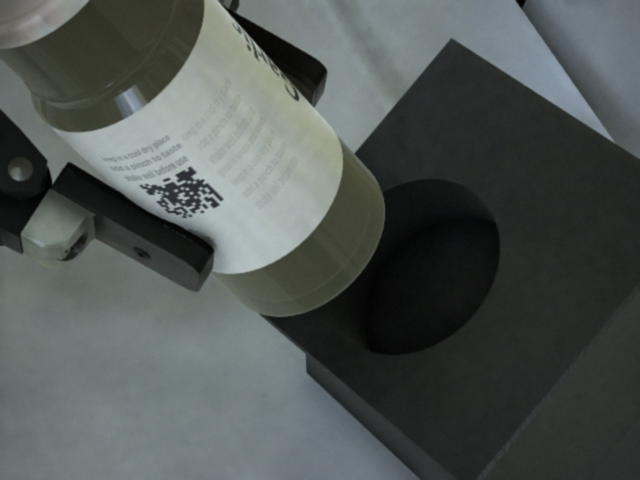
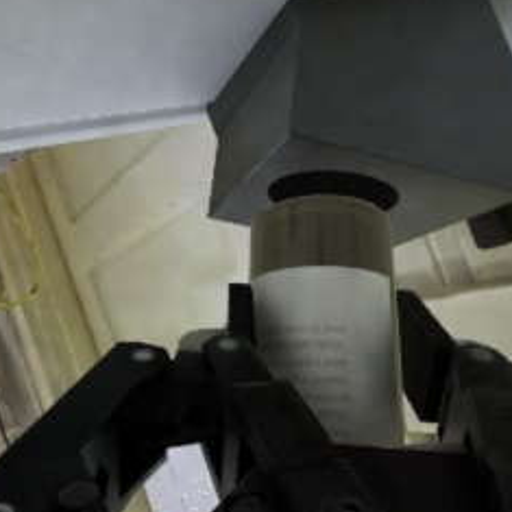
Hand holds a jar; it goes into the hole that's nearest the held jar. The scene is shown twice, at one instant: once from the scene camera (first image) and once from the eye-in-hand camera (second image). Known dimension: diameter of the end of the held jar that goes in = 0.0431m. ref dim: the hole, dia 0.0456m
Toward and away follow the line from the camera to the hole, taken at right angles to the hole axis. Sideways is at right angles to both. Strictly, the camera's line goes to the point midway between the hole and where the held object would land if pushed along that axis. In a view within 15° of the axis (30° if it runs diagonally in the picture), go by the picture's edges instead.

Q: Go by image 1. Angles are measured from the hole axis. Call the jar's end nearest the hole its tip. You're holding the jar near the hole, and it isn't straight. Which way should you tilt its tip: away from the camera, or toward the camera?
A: away

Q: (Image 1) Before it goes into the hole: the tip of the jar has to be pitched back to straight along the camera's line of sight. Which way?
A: Away from the lens

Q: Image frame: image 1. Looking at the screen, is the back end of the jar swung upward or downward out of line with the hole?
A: upward

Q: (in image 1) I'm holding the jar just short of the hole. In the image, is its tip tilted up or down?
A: Down

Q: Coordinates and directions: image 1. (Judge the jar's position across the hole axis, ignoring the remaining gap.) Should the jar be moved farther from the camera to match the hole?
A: No

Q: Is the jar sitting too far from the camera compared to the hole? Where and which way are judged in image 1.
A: Yes

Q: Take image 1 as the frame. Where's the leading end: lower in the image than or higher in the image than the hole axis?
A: lower
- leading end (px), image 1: (308, 240)
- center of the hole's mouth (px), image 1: (410, 265)
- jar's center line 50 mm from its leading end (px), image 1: (193, 123)
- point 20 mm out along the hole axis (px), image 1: (373, 228)
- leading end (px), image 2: (319, 222)
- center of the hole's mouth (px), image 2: (331, 197)
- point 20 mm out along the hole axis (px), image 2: (327, 251)
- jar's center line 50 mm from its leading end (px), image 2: (321, 383)
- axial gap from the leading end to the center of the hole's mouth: 16 mm
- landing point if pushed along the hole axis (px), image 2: (323, 175)
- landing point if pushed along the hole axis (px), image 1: (339, 269)

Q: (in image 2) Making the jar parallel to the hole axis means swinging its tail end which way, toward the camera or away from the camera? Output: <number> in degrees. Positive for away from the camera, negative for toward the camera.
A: 5
